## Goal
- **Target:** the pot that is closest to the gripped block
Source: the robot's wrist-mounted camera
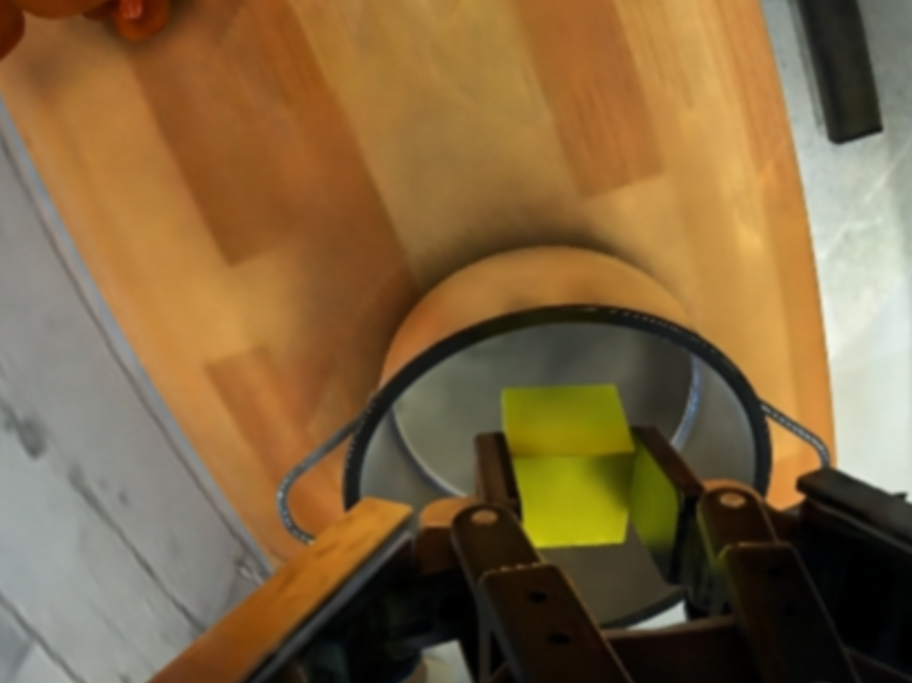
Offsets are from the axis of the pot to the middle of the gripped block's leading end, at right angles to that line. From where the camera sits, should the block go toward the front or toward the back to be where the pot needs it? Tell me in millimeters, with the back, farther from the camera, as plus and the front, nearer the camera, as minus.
+29.8 mm
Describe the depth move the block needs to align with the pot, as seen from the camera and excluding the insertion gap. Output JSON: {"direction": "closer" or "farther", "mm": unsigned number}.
{"direction": "farther", "mm": 29.8}
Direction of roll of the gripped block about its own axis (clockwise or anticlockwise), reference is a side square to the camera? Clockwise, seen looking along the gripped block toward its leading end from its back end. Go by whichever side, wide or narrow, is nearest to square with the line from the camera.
clockwise
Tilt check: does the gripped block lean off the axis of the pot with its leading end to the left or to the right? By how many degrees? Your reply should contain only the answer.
0°
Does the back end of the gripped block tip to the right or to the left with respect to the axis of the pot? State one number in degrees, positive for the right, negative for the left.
0
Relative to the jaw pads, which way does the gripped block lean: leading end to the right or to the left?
right
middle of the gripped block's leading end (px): (557, 431)
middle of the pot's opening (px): (563, 507)
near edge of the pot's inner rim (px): (530, 328)
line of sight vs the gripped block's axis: 36°
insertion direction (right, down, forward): [0.01, -0.47, 0.88]
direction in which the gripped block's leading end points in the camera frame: [0.02, -0.48, 0.88]
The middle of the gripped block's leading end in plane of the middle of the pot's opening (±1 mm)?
no
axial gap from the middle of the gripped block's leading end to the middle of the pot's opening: 2.9 mm
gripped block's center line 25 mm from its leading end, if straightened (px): (568, 490)
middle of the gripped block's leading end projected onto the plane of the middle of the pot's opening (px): (556, 424)
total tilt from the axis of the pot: 1°
